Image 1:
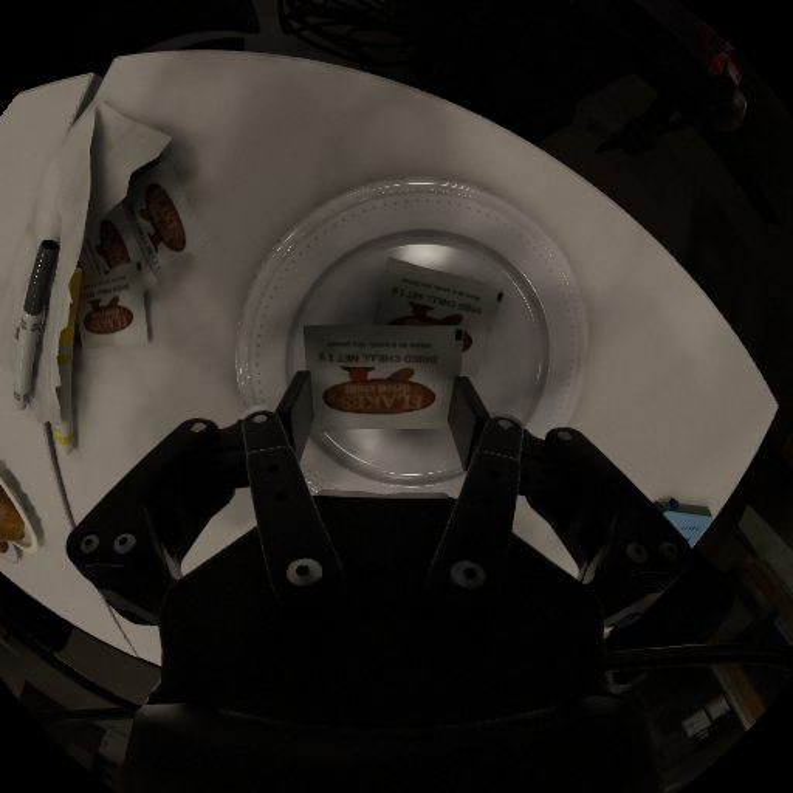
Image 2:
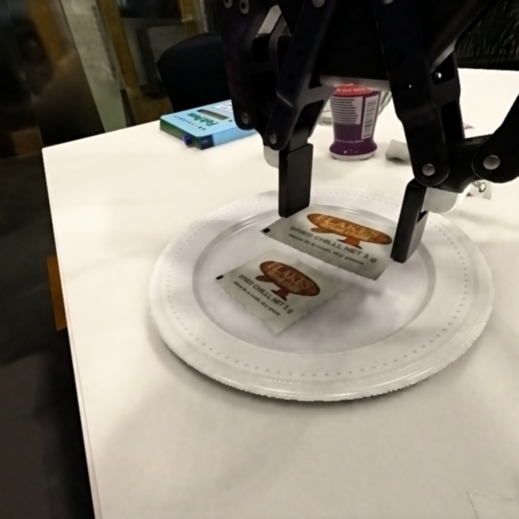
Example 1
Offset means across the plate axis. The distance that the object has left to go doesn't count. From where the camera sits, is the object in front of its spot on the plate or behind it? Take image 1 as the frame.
in front
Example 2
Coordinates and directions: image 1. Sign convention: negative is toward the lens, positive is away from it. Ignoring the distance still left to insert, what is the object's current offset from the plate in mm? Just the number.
-15
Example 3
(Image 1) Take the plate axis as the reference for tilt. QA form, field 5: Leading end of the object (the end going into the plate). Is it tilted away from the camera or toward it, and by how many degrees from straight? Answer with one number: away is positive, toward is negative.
-2.5°
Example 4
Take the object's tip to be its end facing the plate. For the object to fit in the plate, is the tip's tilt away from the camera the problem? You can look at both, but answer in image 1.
No
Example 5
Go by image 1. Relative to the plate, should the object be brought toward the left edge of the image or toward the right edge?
It should be brought toward the right edge.
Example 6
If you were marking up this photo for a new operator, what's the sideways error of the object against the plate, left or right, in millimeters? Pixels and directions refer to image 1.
Left, 19 mm
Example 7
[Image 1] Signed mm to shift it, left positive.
-19 mm
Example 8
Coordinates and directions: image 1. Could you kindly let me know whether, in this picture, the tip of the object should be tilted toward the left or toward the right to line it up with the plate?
The tip should be tilted toward the left.
